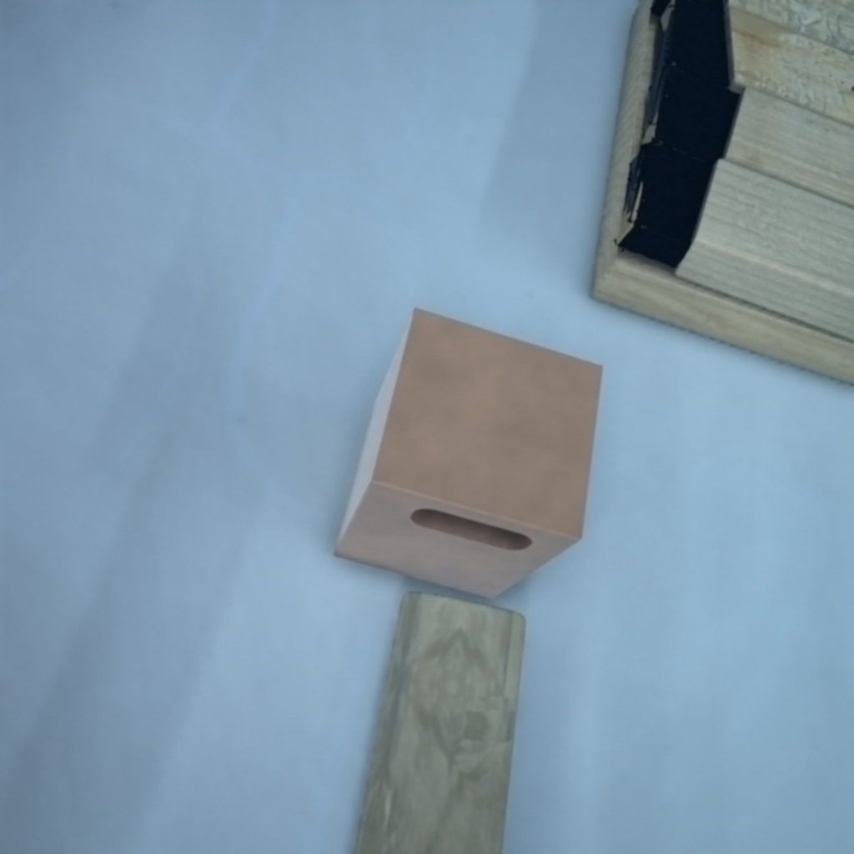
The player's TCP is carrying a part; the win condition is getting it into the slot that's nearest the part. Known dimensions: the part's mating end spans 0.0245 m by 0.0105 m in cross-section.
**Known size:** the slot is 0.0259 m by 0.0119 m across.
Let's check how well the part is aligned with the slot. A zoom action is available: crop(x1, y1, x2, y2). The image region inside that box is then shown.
crop(260, 324, 790, 854)
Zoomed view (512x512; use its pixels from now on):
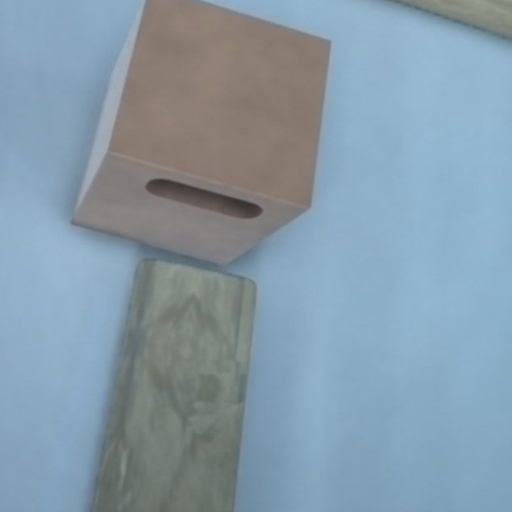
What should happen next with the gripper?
Tilt the part's tail end 4.3 degrees farther from the camera, pivoting on its leading end. Roll it 6.3 degrees clockwise, as seen from its tail end. Move the part 1.4 mm left and 5.6 mm farther from the camera. Then push it straight in.
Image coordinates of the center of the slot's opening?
(203, 199)
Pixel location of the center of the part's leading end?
(196, 273)
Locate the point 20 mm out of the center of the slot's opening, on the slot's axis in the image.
(186, 289)
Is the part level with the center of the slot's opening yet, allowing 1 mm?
No
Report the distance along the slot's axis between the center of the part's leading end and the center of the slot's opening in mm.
17.6 mm
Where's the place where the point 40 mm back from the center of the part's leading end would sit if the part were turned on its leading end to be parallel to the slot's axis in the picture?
(156, 490)
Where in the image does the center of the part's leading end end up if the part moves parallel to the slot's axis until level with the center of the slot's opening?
(211, 192)
